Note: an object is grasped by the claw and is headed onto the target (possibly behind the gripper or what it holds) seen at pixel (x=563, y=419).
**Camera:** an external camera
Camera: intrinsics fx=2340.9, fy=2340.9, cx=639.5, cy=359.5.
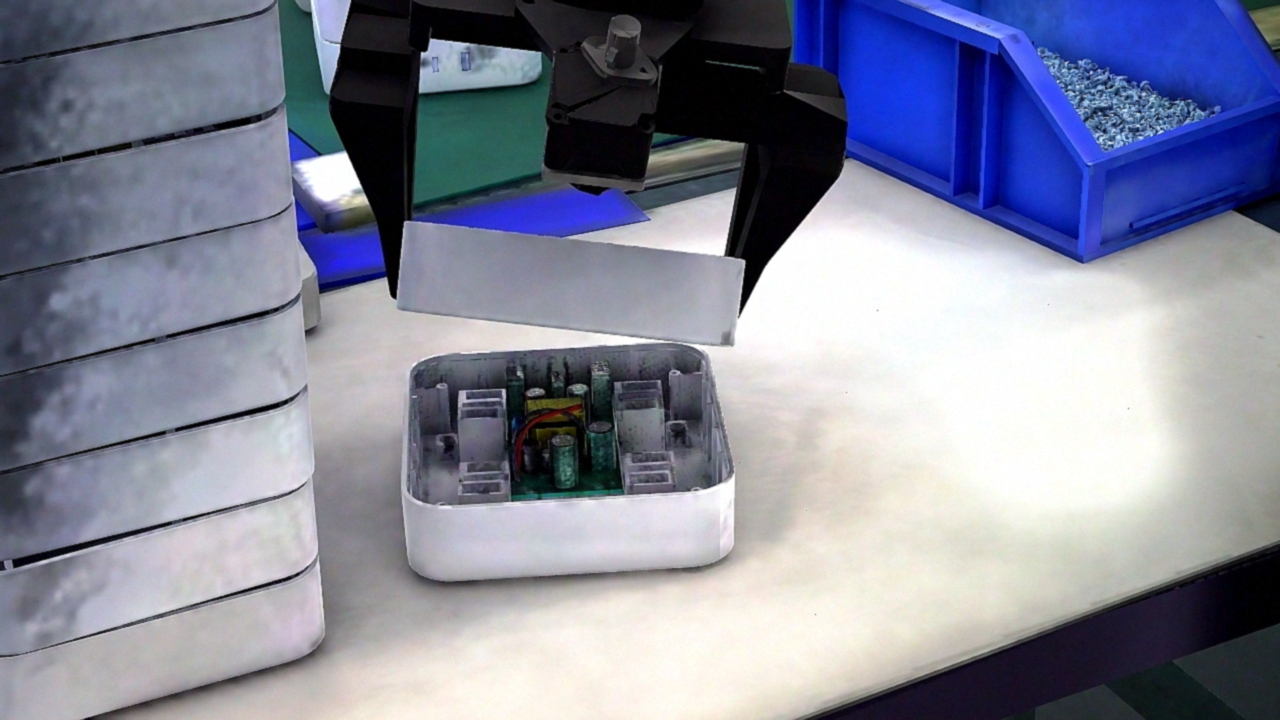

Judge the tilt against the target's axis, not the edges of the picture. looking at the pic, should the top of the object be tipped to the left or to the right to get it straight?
left

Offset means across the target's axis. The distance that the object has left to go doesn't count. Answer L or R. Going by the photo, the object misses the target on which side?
R

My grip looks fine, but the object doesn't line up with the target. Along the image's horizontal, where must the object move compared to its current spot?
To the left of it.

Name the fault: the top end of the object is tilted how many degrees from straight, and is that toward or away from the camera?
26 degrees away from the camera

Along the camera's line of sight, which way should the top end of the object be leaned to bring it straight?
Toward the camera

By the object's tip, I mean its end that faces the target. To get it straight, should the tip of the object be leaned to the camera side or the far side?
Lean it 26° to the far side.
